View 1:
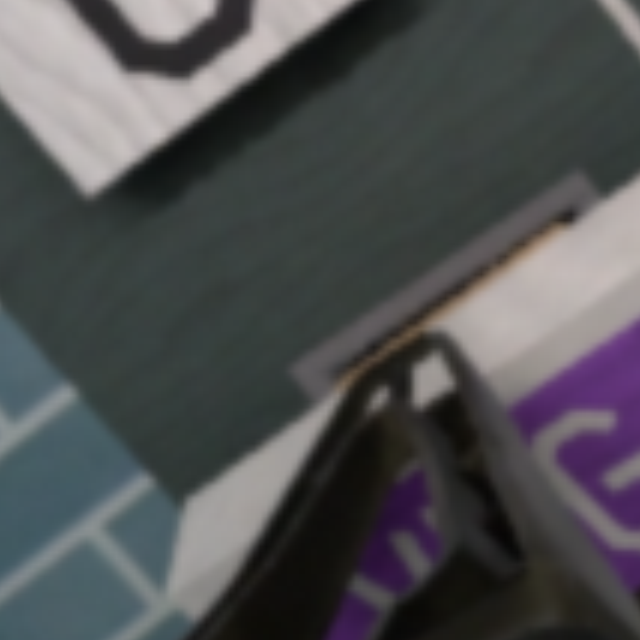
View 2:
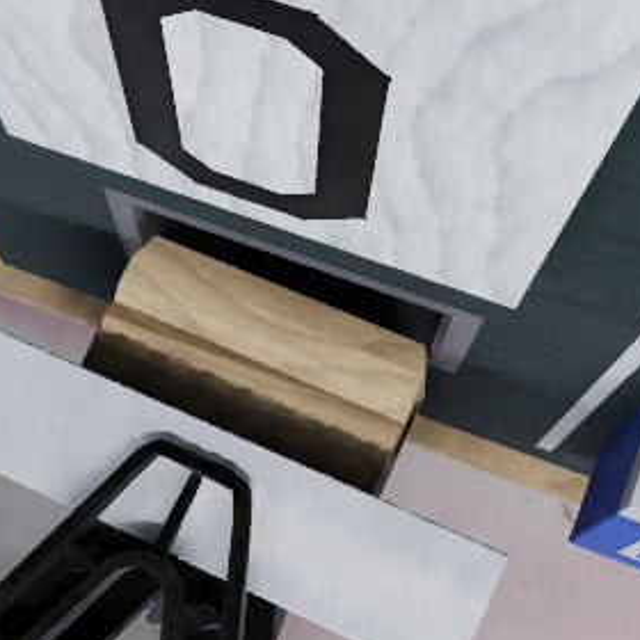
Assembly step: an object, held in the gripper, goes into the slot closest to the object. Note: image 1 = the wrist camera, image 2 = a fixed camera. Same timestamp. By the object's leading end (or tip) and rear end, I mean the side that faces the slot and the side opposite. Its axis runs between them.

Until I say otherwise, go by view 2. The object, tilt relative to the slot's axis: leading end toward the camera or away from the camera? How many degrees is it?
Toward, 7°
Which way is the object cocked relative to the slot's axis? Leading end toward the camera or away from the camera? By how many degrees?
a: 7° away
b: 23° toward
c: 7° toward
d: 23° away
c
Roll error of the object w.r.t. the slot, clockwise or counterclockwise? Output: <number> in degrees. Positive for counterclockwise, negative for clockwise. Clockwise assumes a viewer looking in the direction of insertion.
3
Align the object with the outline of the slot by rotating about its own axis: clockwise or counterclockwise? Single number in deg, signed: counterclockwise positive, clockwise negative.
-3
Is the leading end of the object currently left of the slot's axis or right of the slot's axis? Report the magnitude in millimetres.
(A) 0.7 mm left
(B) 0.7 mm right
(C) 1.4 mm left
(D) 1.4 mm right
D
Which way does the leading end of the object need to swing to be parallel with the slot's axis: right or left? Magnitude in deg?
Left, 3°
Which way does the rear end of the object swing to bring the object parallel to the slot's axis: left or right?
Right
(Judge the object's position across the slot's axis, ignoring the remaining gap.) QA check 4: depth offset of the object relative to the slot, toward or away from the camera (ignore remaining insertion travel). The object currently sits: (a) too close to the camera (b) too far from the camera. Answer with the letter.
a
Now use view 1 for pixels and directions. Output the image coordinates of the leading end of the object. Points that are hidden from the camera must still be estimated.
(489, 335)
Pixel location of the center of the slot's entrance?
(491, 347)
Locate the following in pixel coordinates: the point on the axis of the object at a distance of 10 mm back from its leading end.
(491, 382)
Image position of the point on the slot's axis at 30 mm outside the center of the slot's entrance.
(494, 475)
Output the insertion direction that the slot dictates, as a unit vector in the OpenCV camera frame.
[0.08, -0.26, 0.96]
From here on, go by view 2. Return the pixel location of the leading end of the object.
(293, 300)
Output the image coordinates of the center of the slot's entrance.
(287, 283)
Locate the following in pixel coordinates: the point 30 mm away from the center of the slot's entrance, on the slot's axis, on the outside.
(205, 491)
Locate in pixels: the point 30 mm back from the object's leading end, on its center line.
(198, 509)
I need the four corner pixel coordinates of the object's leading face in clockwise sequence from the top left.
(151, 231), (431, 345), (430, 366), (172, 260)
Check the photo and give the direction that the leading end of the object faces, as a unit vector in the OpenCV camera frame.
[0.42, -0.91, 0.05]
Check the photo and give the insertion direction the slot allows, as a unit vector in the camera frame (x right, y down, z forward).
[0.38, -0.91, 0.17]
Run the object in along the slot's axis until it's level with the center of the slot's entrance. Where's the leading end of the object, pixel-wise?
(300, 282)
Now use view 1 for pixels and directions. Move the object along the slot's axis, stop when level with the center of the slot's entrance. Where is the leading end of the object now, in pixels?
(488, 325)
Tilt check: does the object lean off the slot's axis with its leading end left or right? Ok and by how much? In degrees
Left, 1°
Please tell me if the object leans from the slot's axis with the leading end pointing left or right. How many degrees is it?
Left, 1°
